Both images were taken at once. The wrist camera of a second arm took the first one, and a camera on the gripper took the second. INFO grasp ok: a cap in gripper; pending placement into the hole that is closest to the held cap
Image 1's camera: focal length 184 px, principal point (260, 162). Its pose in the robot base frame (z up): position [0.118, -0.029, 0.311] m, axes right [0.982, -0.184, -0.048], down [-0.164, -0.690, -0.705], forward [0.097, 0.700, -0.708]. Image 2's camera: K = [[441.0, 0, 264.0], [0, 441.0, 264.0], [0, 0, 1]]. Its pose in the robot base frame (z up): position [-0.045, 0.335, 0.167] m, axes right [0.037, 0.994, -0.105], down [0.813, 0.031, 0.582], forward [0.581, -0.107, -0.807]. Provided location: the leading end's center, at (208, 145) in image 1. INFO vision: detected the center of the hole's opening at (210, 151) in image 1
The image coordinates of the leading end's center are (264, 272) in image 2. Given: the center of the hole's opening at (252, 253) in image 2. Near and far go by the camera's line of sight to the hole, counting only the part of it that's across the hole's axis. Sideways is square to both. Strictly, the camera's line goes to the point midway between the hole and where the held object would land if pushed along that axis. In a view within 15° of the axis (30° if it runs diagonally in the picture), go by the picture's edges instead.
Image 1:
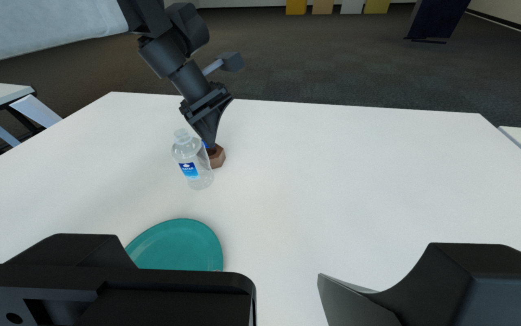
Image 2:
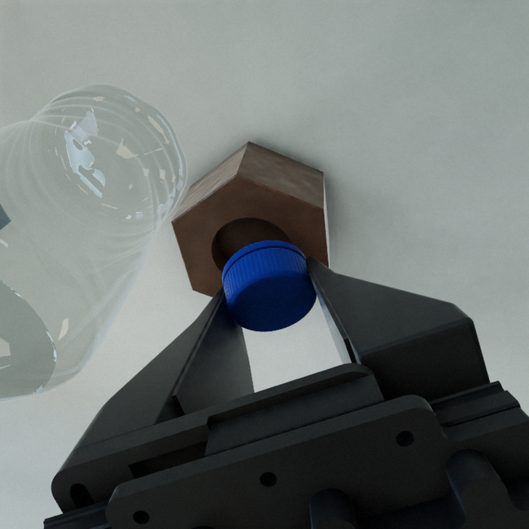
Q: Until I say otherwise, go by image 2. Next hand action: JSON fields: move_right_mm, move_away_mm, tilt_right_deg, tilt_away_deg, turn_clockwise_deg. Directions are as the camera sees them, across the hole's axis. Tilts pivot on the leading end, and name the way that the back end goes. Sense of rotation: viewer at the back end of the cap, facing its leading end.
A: {"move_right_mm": -5.8, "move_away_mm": 2.0, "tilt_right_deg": -18, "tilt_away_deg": -6, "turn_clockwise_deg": 0}
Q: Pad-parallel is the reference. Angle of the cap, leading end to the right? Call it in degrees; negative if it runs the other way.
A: -2
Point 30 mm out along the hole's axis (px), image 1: (206, 141)
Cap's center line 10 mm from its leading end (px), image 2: (270, 293)
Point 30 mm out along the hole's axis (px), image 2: (240, 306)
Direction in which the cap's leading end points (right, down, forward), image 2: [-0.19, -0.69, 0.70]
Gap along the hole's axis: 12.7 mm
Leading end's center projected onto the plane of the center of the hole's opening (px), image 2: (268, 252)
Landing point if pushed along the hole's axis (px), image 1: (209, 149)
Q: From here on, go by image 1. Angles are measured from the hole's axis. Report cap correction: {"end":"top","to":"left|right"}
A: {"end":"top","to":"left"}
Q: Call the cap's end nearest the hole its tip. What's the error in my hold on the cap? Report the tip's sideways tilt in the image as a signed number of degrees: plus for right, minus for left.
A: -12°
